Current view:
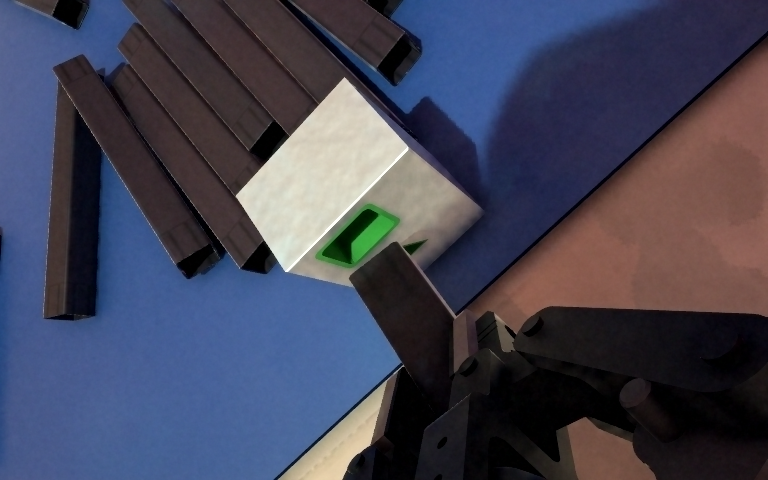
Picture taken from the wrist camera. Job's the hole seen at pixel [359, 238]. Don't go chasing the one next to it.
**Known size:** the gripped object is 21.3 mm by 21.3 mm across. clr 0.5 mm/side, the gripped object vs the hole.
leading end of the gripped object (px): (382, 268)
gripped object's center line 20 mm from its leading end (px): (411, 311)
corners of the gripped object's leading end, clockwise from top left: (346, 277), (395, 239), (415, 261), (370, 296)
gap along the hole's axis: 8.8 mm
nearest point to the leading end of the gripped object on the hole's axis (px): (373, 256)
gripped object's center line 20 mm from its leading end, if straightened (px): (415, 311)
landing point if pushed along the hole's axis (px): (369, 251)

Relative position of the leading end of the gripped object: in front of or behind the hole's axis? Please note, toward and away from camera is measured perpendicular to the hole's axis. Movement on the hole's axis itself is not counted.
behind

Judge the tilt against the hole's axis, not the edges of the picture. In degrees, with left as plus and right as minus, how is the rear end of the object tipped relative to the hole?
+2°

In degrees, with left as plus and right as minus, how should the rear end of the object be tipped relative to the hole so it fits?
-2°

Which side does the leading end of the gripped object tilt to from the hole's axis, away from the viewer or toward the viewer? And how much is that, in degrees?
6° away

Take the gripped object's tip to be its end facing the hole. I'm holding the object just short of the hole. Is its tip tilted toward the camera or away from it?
Away from the camera.

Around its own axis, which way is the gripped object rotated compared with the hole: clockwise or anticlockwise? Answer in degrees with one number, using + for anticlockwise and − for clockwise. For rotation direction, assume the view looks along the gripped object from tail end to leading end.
-10

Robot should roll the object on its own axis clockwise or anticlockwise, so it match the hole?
anticlockwise

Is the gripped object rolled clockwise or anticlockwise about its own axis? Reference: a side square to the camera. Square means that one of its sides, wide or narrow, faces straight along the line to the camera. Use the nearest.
anticlockwise

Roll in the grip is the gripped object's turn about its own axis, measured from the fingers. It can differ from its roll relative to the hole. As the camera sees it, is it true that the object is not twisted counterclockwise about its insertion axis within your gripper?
Yes

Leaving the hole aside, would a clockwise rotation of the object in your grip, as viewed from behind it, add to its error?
Yes
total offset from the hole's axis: 12.6 mm
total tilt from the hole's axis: 6°
